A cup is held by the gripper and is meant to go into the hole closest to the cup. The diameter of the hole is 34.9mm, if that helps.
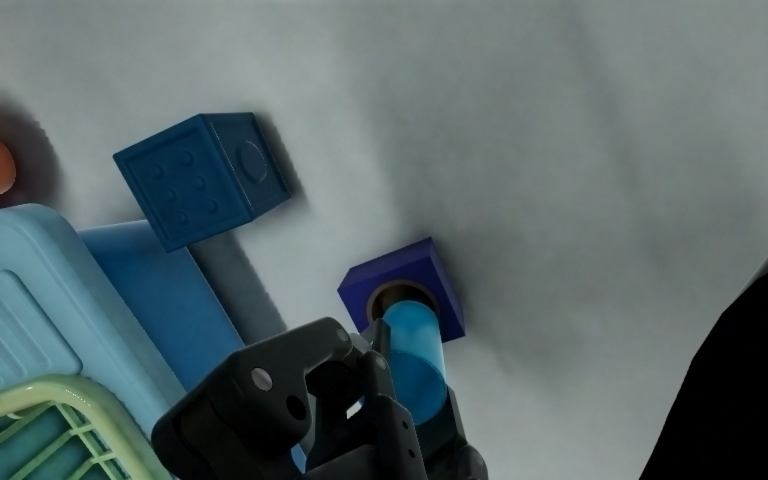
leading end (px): [410, 324]
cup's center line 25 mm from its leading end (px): [405, 351]
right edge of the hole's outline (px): [434, 319]
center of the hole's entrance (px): [402, 313]
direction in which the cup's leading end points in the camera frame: [0.15, -0.33, 0.93]
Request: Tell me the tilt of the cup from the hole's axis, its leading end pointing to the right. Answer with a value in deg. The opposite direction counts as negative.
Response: 0
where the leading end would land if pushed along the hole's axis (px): [410, 323]
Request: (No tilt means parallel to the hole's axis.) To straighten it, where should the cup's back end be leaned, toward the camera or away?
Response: It should be leaned toward the camera.
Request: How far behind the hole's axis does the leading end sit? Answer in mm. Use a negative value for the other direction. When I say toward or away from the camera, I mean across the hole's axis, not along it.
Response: 5.2
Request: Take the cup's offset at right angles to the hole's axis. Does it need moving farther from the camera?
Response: No.
